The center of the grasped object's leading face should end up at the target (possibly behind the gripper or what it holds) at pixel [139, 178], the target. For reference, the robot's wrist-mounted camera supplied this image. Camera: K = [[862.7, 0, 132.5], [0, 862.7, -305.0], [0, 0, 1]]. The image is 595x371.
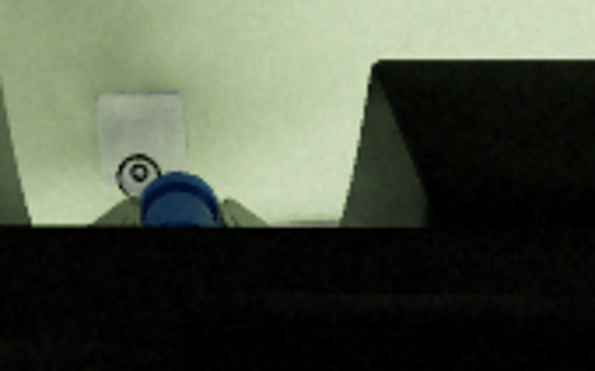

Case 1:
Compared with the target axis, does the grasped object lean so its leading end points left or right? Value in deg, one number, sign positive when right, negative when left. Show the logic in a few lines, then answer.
Leading end at (178, 214)
10 mm back along its center line: (179, 248)
If it were straight, that would be at (178, 250)
The difference has a component of 0.4 px right
At about 6.31 px/mm, that's 0.4 / 6.31 = 0.1 mm
Its tail end leans asin(0.1 / 10) = 1° that way, so its leading end points left
Final answer: -1
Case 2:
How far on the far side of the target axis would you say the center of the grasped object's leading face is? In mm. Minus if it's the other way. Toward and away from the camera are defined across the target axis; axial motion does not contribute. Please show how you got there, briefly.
Leading end at (178, 214), target at (139, 178)
Gap along the axis ≈ 12.4 mm
Pushed straight on, it lands at (178, 176)
Its miss has a component of 4.4 px closer to the camera
Scale that way ≈ 5.5 px/mm
Offset = 4.4 / 5.5 = 0.8 mm
Final answer: -0.8
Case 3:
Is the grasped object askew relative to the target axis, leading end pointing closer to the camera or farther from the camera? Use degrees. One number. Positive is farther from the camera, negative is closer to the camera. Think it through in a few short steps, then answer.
If it were straight, the grasped object would be seen about 29° from end-on
It's seen about 27° from end-on
Its tail end leans 29 - 27 = 2° closer to the camera, so its leading end points farther from the camera
Final answer: +2
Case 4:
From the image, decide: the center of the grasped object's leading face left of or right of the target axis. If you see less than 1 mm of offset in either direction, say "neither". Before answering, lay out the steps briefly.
Leading end at (178, 214), target at (139, 178)
Gap along the axis ≈ 12.4 mm
Pushed straight on, it lands at (178, 176)
Its miss has a component of 39.1 px right
Scale that way ≈ 5.41 px/mm
Offset = 39.1 / 5.41 = 7.2 mm
Final answer: Right
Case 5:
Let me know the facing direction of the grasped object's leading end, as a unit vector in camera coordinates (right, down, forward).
[0.04, 0.06, 1.00]
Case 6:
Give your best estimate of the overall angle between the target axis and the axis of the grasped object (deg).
2°
